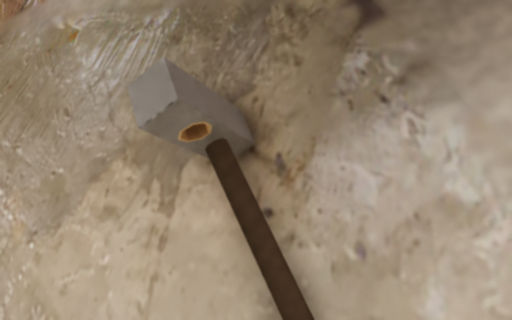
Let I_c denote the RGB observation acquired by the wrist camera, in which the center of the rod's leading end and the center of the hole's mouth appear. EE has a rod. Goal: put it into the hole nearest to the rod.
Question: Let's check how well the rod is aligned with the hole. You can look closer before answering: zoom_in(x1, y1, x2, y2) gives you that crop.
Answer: zoom_in(140, 100, 250, 210)
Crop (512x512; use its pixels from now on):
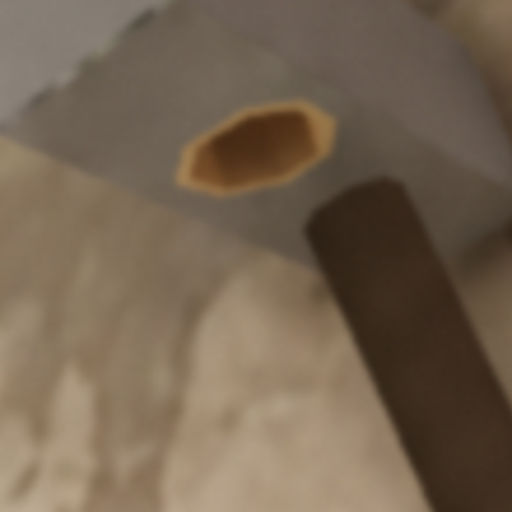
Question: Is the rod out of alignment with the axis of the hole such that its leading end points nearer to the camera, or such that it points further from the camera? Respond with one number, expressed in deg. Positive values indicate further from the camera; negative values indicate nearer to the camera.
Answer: -8
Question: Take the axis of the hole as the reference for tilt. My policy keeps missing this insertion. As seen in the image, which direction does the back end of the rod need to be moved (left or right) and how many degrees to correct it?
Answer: Left, 5 degrees
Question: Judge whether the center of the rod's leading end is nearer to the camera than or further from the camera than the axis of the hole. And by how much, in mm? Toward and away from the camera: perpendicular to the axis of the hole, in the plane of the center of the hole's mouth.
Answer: Further, 2 mm
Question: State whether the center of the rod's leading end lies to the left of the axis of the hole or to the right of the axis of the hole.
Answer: Right
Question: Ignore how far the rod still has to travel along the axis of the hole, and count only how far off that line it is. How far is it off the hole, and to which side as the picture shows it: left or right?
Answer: 8 mm to the right
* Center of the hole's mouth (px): (257, 151)
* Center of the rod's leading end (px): (353, 206)
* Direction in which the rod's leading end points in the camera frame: [-0.43, -0.85, 0.31]
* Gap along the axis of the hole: 9 mm
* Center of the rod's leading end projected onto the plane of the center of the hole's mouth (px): (328, 139)
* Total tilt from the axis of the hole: 9°
